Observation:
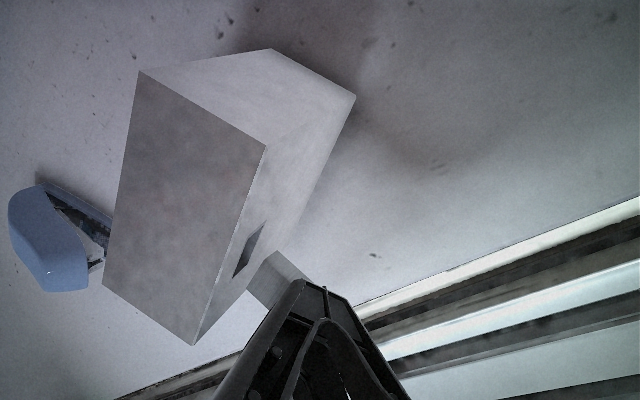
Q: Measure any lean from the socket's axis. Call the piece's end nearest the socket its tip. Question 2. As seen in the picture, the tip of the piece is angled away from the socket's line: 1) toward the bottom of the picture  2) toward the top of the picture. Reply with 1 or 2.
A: 2
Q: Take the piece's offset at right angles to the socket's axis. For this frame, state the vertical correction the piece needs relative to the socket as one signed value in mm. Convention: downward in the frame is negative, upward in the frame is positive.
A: +1.9 mm
